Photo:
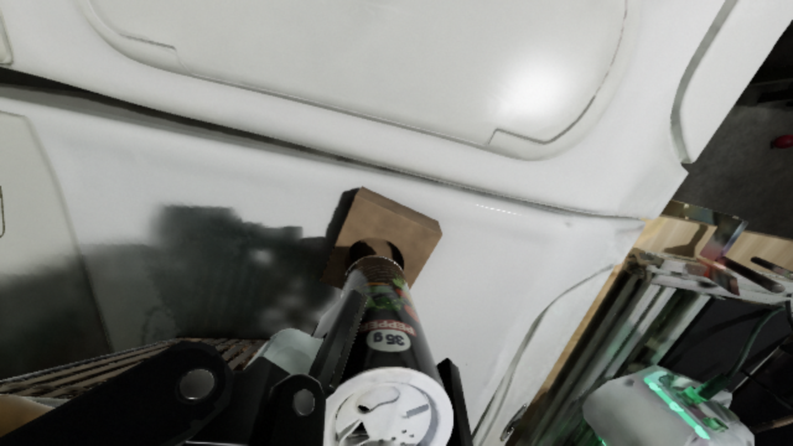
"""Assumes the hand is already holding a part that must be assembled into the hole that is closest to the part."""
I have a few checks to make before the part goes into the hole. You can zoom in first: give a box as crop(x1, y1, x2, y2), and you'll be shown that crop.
crop(210, 156, 500, 446)
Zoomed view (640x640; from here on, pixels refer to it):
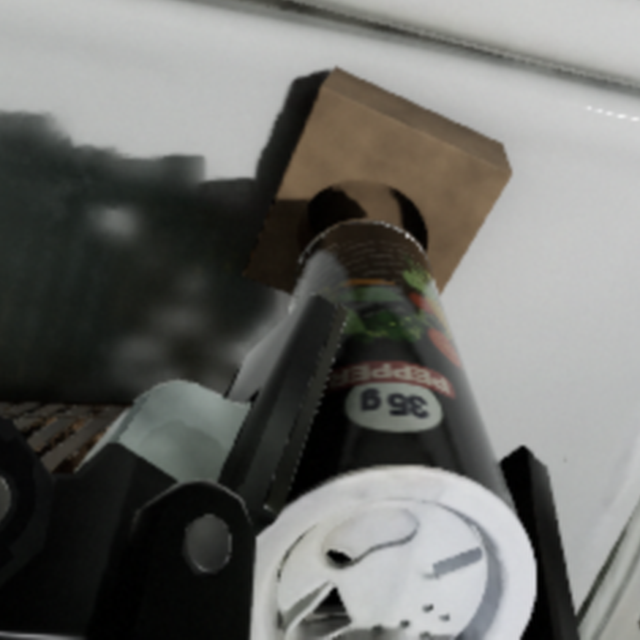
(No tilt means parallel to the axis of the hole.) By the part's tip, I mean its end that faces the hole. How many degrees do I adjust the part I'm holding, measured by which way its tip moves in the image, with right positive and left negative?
6°
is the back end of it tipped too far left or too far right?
right
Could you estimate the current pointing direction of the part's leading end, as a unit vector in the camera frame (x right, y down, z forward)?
[-0.12, -0.20, 0.97]
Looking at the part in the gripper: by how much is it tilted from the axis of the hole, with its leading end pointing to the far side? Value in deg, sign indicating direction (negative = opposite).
11
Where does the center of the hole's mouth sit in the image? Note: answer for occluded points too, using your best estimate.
(362, 239)
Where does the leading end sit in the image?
(364, 282)
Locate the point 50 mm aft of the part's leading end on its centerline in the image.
(371, 392)
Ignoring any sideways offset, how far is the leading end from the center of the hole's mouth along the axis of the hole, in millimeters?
25 mm
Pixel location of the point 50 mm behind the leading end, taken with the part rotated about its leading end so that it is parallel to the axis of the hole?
(336, 427)
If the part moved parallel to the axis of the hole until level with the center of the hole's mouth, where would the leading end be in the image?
(372, 239)
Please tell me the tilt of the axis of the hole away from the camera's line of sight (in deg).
32°
